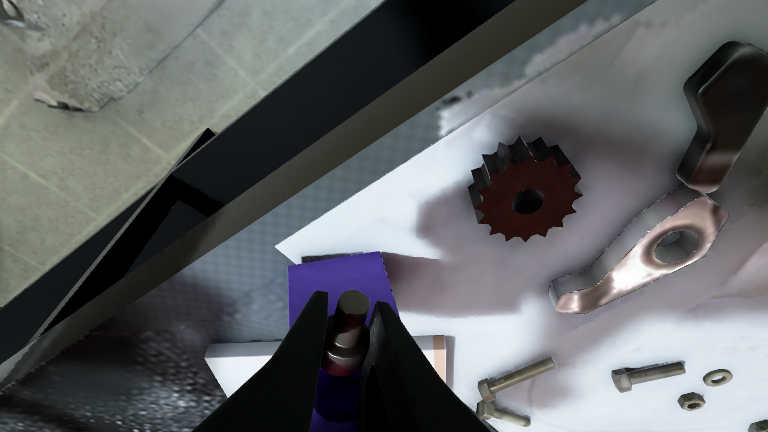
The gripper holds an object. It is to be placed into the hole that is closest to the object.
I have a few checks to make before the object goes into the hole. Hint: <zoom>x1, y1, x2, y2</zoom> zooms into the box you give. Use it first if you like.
<zoom>250, 242, 440, 432</zoom>
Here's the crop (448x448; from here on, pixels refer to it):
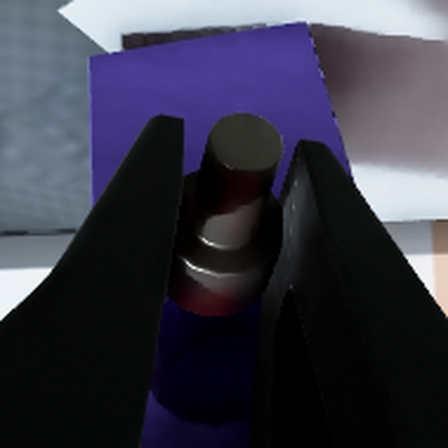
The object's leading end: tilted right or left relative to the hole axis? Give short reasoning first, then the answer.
Leading end at (210, 261)
10 mm back along its center line: (228, 203)
If it were straight, that would be at (200, 199)
The difference has a component of 27.0 px right
At about 10.26 px/mm, that's 27.0 / 10.26 = 2.6 mm
Its back end leans asin(2.6 / 10) = 15° that way, so its leading end points left
=> left
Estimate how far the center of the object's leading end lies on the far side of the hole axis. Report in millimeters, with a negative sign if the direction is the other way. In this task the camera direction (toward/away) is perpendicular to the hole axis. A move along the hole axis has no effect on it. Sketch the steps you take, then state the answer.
Leading end at (210, 261), hole at (221, 345)
Gap along the axis ≈ 12.7 mm
Pushed straight in, it lands at (222, 330)
Its miss has a component of 14.2 px away from the camera
Scale that way ≈ 8.08 px/mm
Offset = 14.2 / 8.08 = 1.8 mm
=> 1.8
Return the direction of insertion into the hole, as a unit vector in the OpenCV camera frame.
[0.04, 0.80, 0.59]
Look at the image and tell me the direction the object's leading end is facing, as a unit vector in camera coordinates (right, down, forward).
[-0.23, 0.77, 0.60]
